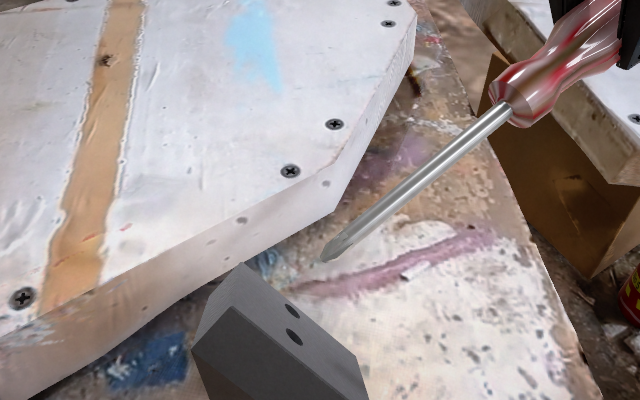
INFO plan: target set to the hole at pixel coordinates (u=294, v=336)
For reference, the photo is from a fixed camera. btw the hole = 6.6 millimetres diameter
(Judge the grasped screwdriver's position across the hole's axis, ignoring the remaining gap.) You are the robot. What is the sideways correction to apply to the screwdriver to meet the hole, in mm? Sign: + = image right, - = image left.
+9.0 mm
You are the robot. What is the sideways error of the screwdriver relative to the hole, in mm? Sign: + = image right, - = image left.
-9.0 mm
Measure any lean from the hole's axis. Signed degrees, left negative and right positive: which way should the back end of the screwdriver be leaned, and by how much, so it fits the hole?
-7°
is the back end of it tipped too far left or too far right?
right
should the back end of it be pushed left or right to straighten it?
left
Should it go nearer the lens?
Yes
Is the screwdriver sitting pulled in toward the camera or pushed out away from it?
Pushed out away from the camera, 3.8 mm.
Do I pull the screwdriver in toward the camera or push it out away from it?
Pull it in toward the camera, 3.8 mm.
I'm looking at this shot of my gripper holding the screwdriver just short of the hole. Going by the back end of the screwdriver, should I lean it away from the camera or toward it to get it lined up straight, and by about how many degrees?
Toward the camera, 13°
